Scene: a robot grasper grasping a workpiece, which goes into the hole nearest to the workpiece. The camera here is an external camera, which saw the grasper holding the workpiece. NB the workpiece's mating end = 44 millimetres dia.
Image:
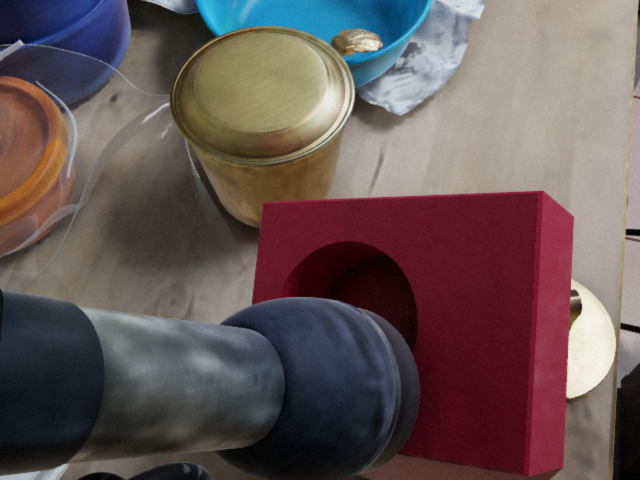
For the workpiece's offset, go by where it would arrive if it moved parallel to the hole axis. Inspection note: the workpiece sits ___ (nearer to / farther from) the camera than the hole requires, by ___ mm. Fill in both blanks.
Nearer to, 10.9 mm

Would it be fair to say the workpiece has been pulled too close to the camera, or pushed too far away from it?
pulled

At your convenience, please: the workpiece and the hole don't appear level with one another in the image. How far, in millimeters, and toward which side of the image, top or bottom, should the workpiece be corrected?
Toward the top, 17.4 mm

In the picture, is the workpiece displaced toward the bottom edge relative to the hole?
Yes

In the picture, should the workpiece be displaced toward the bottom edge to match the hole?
No
